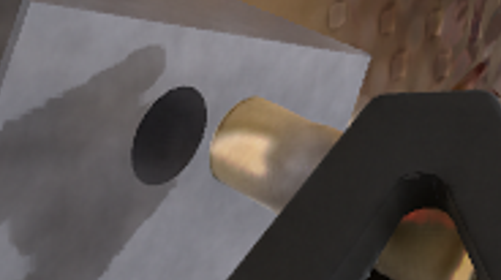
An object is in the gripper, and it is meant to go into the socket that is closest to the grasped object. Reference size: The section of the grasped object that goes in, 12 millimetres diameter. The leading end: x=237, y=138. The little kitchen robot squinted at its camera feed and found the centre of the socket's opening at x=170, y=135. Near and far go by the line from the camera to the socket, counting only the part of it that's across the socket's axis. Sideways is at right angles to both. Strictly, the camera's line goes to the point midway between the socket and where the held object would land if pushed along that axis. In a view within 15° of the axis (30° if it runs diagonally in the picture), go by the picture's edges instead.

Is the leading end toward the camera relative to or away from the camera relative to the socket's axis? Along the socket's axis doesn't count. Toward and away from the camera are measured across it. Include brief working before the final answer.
Leading end at x=237, y=138, socket at x=170, y=135
Gap along the axis ≈ 7.9 mm
Pushed straight in, it lands at x=190, y=115
Its miss has a component of 8.0 px away from the camera
Scale that way ≈ 4.88 px/mm
Offset = 8.0 / 4.88 = 1.6 mm
=> away
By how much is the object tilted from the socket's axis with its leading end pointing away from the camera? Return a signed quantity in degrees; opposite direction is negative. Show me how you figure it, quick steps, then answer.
If it were straight, the object would be seen about 56° from end-on
It's seen about 57° from end-on
Its rear end leans 57 - 56 = 1° away from the camera, so its leading end points toward the camera
=> -1
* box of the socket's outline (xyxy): [131, 85, 206, 185]
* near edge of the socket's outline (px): x=140, y=121
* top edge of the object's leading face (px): x=259, y=96
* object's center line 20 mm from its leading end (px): x=371, y=204
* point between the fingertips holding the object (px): x=442, y=143
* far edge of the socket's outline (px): x=198, y=149
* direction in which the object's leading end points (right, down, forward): [-0.81, -0.30, 0.51]
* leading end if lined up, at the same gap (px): x=218, y=159
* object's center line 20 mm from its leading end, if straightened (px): x=370, y=202
